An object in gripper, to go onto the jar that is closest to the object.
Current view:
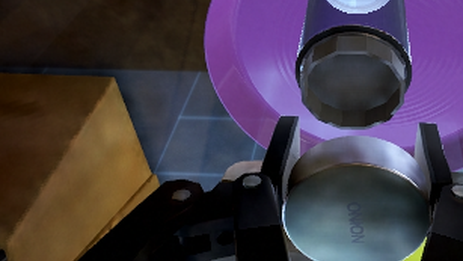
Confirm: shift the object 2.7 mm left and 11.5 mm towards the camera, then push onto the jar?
No. Tilt the object's rear end 10.7 degrees away from the camera, pivoting on its leading end. Then make that move, and push it straight on.
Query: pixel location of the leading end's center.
(356, 191)
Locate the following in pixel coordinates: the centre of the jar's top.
(352, 92)
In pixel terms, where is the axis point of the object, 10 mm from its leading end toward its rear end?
(356, 215)
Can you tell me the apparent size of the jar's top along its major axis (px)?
106 px
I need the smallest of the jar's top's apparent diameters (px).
80 px
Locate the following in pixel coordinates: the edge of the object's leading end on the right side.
(426, 194)
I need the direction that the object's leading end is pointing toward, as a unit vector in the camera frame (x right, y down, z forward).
[0.04, -0.48, 0.88]
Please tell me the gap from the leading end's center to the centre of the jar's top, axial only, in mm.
33.7 mm
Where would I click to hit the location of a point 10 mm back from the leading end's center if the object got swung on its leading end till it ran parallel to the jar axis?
(355, 219)
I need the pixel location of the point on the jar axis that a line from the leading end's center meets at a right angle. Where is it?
(348, 167)
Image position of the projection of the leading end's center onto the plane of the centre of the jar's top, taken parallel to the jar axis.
(358, 116)
